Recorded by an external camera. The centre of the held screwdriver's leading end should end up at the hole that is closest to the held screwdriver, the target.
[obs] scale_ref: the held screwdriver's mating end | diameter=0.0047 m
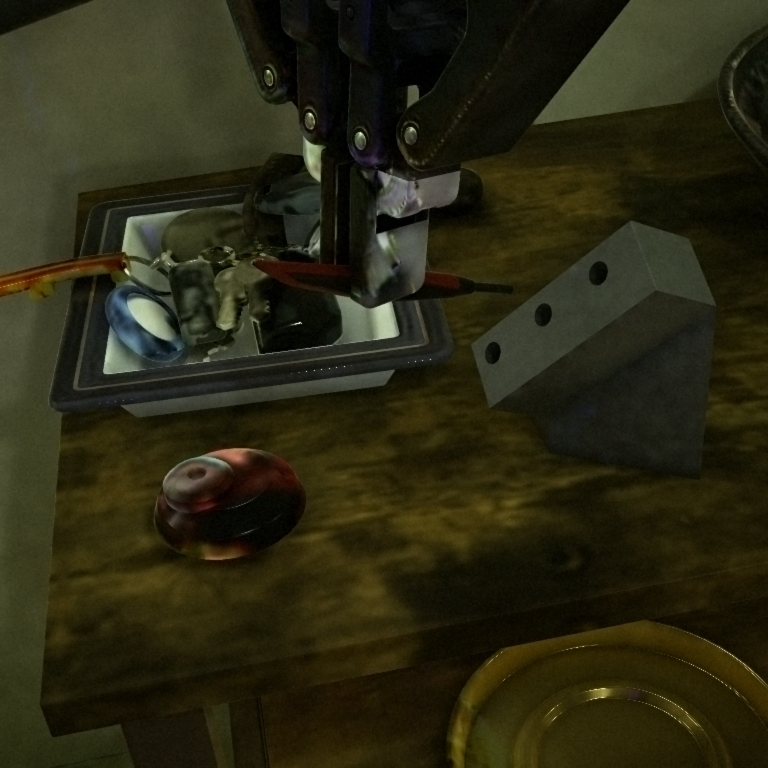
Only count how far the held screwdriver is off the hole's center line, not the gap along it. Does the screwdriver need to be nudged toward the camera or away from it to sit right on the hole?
Away from it
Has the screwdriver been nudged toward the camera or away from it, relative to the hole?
Toward it
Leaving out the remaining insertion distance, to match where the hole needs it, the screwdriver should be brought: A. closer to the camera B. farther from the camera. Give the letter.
B
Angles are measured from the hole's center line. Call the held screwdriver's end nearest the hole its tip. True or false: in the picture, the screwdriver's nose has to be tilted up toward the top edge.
False
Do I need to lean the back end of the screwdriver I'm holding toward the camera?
No.
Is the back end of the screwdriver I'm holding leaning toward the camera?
Yes.
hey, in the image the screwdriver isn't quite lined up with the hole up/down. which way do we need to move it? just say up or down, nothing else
down
